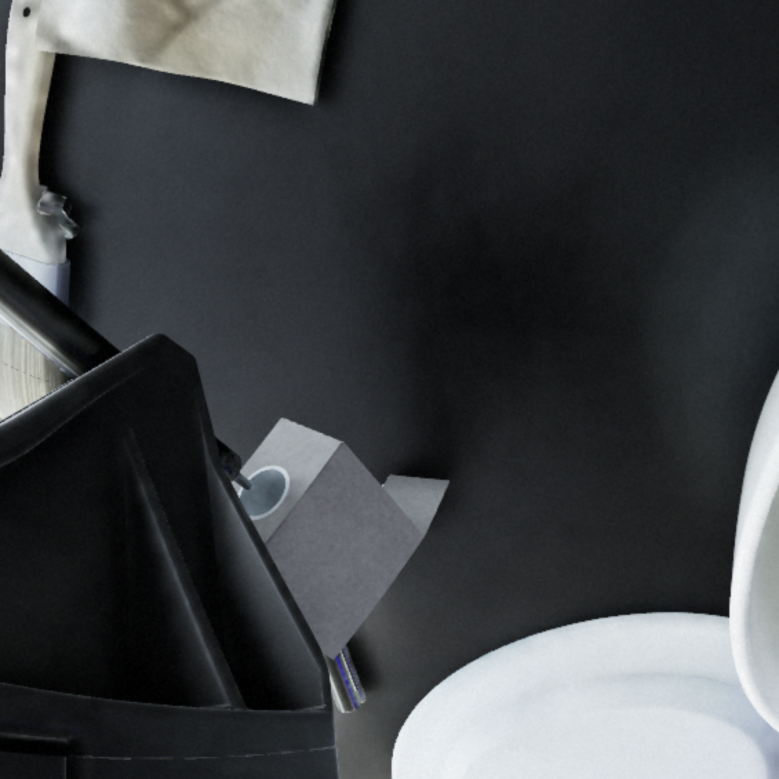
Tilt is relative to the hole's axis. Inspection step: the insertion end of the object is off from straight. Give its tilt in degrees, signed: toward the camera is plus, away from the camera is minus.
-4.3°

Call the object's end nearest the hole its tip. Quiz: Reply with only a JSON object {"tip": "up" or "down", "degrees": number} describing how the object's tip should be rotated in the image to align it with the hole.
{"tip": "down", "degrees": 3.4}

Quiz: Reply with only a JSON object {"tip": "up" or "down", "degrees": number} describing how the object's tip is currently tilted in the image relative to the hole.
{"tip": "up", "degrees": 3.4}

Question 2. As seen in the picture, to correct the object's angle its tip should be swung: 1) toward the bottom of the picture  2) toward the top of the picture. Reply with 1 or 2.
1

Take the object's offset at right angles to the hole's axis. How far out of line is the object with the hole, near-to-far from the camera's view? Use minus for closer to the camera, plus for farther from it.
+4 mm
